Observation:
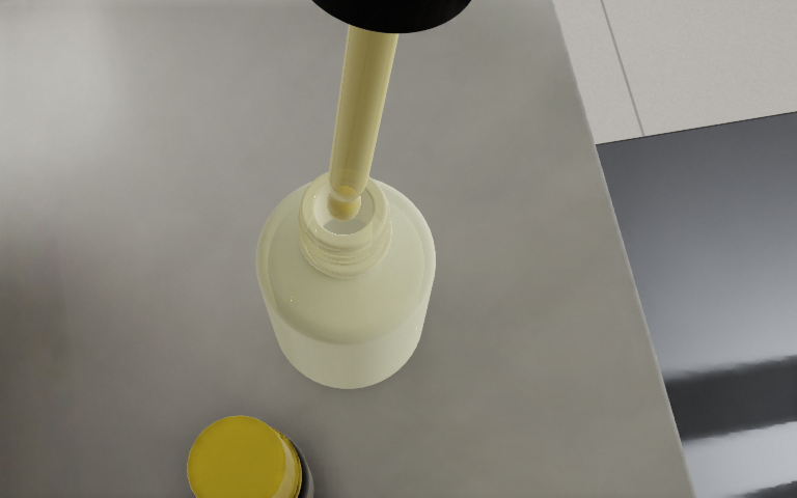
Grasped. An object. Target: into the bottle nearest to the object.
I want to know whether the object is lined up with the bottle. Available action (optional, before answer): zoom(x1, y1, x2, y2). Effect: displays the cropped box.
zoom(240, 60, 470, 290)
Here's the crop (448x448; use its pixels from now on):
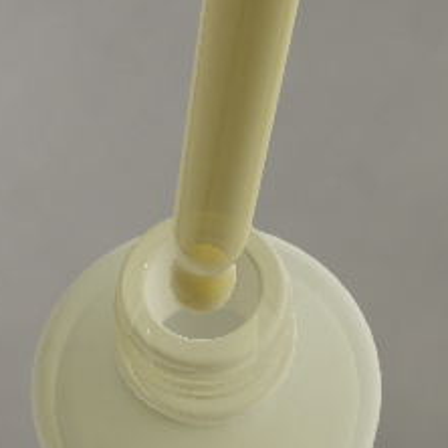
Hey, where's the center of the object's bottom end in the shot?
(199, 295)
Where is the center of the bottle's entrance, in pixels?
(202, 285)
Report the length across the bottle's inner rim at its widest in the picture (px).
114 px
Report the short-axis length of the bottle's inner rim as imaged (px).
103 px
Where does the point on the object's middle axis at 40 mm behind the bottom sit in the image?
(246, 24)
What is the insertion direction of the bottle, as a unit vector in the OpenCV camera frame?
[-0.04, 0.36, 0.93]
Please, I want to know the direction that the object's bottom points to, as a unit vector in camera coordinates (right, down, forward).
[-0.14, 0.46, 0.88]
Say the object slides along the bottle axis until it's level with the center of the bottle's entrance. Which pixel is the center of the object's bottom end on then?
(200, 331)
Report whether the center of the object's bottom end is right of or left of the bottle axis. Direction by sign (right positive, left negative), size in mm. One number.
-0.3
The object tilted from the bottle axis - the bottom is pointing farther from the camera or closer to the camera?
closer
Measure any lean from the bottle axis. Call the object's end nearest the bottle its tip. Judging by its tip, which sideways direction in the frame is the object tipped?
Left
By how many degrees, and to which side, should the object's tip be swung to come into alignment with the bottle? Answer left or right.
6 degrees, right
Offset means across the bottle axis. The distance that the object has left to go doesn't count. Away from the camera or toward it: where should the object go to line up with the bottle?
Away from it
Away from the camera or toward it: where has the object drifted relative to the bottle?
Toward it
